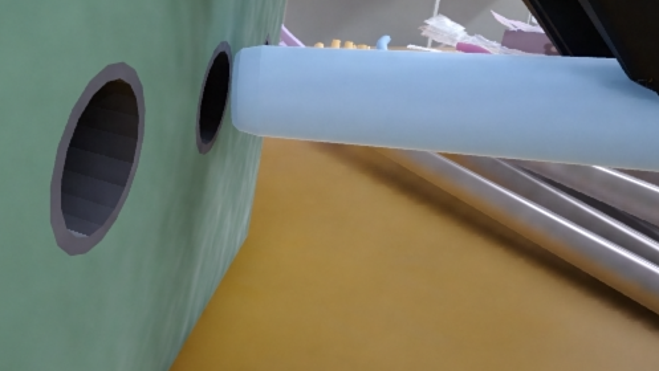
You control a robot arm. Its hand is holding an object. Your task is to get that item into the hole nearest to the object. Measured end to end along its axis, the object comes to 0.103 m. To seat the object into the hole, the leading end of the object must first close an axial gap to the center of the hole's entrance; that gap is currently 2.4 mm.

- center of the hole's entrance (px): (215, 97)
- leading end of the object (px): (234, 88)
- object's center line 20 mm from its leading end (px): (387, 98)
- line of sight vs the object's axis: 85°
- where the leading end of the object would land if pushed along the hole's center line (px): (218, 85)
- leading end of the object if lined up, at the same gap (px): (231, 101)

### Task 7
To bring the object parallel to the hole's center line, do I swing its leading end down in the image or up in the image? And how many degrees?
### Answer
8° up

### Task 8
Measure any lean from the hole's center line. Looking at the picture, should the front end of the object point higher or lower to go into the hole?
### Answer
higher

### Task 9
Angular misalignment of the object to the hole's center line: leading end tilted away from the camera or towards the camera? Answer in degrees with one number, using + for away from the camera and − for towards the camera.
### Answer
-7

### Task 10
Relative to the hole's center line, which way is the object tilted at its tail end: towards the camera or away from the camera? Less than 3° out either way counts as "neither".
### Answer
away

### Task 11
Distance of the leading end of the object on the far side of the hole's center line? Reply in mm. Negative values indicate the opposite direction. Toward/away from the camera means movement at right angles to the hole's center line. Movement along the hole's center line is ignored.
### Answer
0.7
